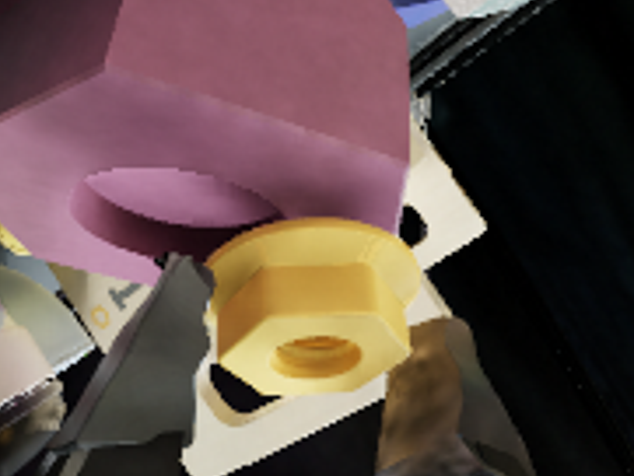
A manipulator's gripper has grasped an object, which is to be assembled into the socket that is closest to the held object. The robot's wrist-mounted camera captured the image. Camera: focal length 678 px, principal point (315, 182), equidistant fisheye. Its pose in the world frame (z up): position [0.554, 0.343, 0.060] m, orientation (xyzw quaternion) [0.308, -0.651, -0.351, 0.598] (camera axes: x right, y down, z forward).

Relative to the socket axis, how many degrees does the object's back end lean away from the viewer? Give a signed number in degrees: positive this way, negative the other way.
-15

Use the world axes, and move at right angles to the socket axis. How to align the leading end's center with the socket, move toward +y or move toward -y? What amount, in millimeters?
17 mm +y

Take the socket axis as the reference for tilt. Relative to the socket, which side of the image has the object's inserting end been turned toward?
Left

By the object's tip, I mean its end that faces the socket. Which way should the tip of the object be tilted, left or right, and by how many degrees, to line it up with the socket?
Right, 5 degrees

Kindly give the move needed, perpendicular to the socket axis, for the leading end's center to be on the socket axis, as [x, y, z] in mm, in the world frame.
[3.0, 16.7, -13.6]

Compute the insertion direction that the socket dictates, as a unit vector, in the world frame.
[-0.49, -0.50, -0.71]

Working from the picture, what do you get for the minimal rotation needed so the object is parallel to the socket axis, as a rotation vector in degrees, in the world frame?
[-7, -9, 11]

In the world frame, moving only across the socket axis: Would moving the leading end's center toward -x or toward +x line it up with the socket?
+x
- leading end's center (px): (309, 285)
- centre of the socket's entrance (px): (177, 223)
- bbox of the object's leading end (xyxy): [197, 215, 418, 339]
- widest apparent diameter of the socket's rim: 225 px
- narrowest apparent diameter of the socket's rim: 92 px
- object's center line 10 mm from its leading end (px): (313, 342)
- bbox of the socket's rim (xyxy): [68, 167, 289, 264]
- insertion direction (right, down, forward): [0.05, -0.88, 0.47]
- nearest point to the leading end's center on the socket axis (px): (170, 273)
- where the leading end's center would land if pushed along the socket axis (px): (312, 234)
